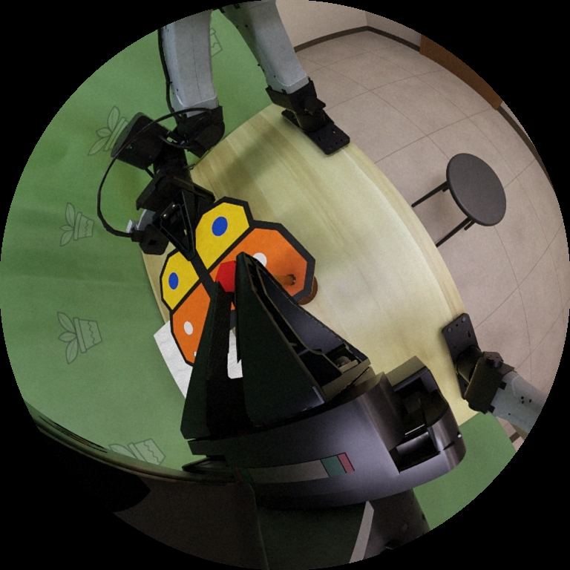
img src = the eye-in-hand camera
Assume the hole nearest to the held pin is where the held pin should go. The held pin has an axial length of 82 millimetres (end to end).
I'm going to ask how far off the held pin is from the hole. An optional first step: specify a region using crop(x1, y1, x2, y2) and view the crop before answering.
crop(230, 240, 330, 340)
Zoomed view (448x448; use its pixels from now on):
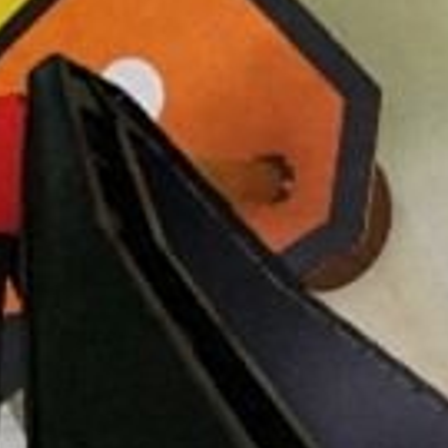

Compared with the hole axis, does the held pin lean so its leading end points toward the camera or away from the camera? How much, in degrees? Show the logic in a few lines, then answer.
Leading end at (264, 182)
50 mm back along its center line: (133, 174)
If it were straight, that would be at (151, 186)
The difference has a component of 18.7 px away from the camera
At about 6.38 px/mm, that's 18.7 / 6.38 = 2.9 mm
Its rear end leans asin(2.9 / 50) = 3° that way, so its leading end points toward the camera
=> toward, 3°

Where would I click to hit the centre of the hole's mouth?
(268, 180)

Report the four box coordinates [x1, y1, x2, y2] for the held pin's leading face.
[245, 162, 283, 203]

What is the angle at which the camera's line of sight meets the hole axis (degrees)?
18°

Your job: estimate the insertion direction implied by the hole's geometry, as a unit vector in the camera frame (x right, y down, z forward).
[0.33, -0.03, 0.94]

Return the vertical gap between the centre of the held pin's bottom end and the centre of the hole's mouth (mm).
0.7 mm

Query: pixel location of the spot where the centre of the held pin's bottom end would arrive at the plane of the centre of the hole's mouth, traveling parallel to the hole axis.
(265, 182)
